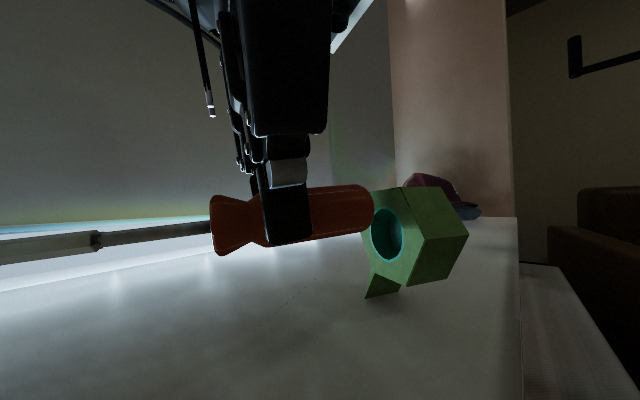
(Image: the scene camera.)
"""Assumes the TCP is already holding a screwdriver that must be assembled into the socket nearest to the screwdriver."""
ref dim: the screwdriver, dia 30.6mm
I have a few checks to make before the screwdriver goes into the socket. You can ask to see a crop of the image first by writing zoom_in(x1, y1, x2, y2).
zoom_in(100, 50, 440, 390)
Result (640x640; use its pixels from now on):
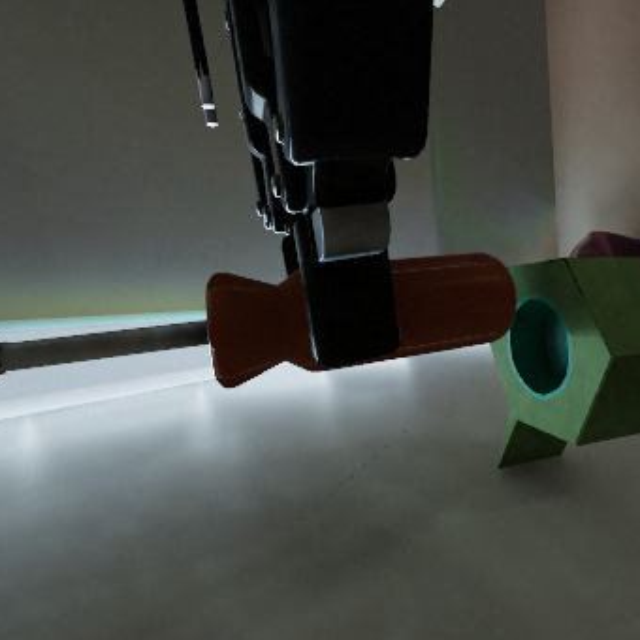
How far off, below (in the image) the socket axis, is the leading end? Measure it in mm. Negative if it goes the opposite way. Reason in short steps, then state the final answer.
Leading end at (495, 295), socket at (536, 346)
Gap along the axis ≈ 11.6 mm
Pushed straight in, it lands at (524, 294)
Its miss has a component of 52.1 px up in the image
Scale that way ≈ 2.91 px/mm
Offset = 52.1 / 2.91 = 17.9 mm
Answer: -17.9
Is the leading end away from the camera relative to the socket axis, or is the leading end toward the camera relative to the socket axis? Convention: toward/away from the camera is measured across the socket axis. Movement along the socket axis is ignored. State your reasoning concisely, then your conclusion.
Leading end at (495, 295), socket at (536, 346)
Gap along the axis ≈ 11.6 mm
Pushed straight in, it lands at (524, 294)
Its miss has a component of 6.4 px away from the camera
Scale that way ≈ 1.75 px/mm
Offset = 6.4 / 1.75 = 3.7 mm
Answer: Away
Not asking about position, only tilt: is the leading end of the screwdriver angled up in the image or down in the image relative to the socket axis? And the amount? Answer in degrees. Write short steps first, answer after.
Leading end at (495, 295)
50 mm back along its center line: (353, 313)
If it were straight, that would be at (350, 302)
The difference has a component of 12.1 px down in the image
At about 3.35 px/mm, that's 12.1 / 3.35 = 3.6 mm
Its rear end leans asin(3.6 / 50) = 4° that way, so its leading end points up in the image
Answer: Up, 4 degrees
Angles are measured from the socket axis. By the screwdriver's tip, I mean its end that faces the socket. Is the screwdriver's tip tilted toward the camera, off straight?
No.
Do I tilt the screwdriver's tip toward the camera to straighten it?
Yes.
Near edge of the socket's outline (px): (568, 347)
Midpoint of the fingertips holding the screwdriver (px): (346, 350)
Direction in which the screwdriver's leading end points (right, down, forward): [0.92, -0.09, 0.38]
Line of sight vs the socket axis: 54 degrees
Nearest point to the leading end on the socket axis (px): (506, 349)
